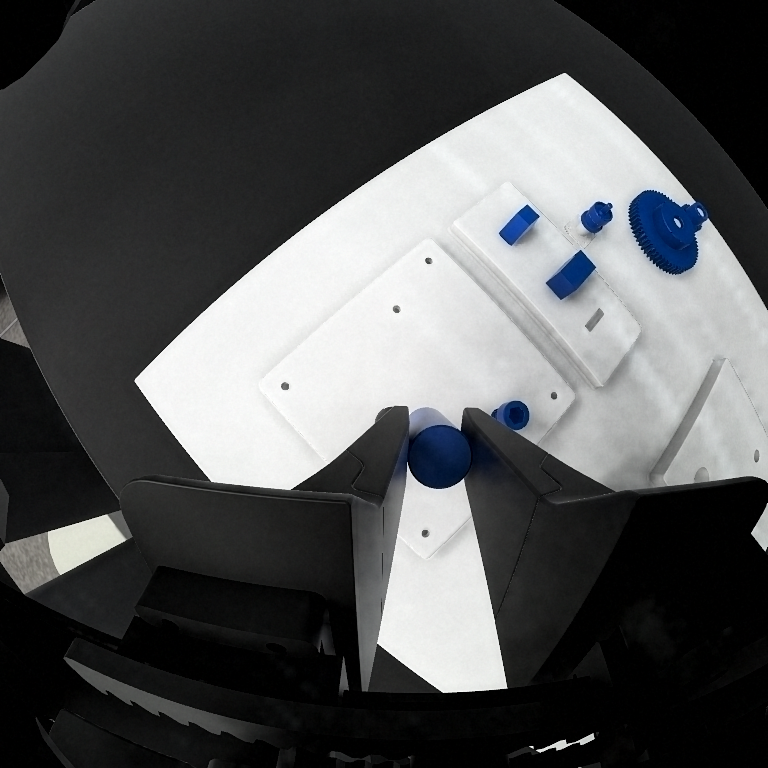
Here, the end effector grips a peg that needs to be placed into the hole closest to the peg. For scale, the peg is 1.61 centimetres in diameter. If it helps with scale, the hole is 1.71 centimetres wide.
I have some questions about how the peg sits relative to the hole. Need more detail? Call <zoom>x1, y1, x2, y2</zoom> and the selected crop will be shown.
<zoom>350, 350, 540, 540</zoom>
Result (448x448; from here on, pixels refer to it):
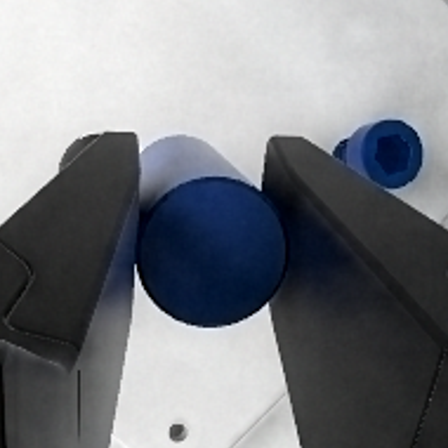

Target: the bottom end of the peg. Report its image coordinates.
(179, 186)

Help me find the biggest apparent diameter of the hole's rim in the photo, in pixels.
93 px

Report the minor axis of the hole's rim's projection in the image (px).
91 px

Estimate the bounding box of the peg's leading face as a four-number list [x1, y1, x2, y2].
[127, 135, 230, 237]

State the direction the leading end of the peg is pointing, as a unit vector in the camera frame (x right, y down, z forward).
[0.03, -0.03, 1.00]

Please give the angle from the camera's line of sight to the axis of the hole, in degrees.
7°

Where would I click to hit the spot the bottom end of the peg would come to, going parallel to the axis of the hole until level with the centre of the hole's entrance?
(145, 189)

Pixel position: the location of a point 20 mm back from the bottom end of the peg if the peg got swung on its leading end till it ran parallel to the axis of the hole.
(209, 183)

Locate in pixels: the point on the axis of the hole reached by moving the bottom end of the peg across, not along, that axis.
(129, 170)

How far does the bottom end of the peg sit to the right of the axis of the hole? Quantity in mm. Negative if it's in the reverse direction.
7.7

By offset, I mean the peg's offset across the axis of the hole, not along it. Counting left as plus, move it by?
7.7 mm

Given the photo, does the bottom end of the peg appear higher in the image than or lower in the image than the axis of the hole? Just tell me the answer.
lower

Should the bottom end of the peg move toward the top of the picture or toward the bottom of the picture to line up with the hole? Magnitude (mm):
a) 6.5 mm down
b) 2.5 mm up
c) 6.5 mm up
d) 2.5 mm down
b

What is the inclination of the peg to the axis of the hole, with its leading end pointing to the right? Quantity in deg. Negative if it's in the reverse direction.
7

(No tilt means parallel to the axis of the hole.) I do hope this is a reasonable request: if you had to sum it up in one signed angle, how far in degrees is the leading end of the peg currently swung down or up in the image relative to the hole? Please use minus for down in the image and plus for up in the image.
+9°

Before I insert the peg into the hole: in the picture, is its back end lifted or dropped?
Dropped
